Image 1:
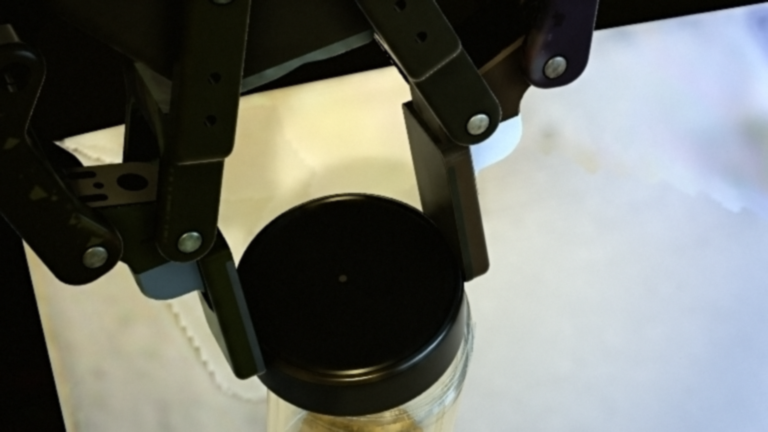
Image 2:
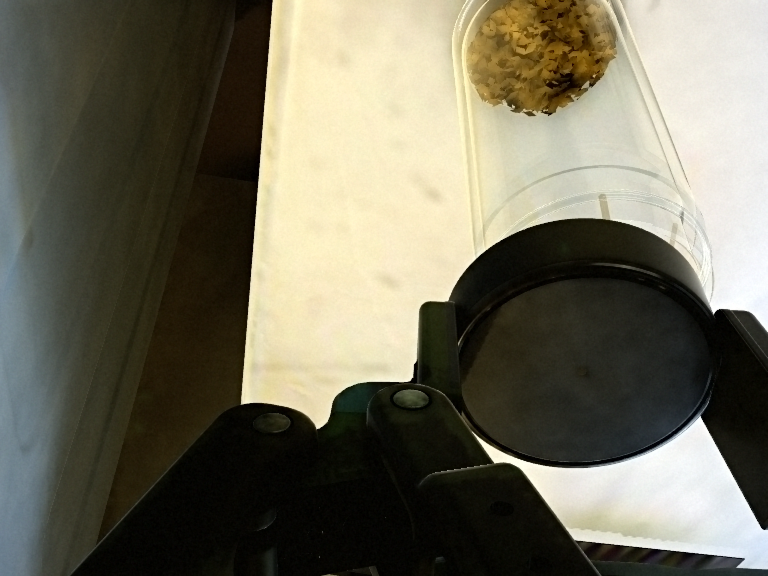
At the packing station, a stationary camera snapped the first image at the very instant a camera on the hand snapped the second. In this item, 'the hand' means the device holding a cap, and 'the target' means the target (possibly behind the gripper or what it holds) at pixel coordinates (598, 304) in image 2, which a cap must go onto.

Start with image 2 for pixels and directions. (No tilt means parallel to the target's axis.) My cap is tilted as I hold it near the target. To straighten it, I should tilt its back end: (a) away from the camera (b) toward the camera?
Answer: a
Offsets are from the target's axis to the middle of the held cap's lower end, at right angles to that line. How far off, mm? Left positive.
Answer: 5.6 mm
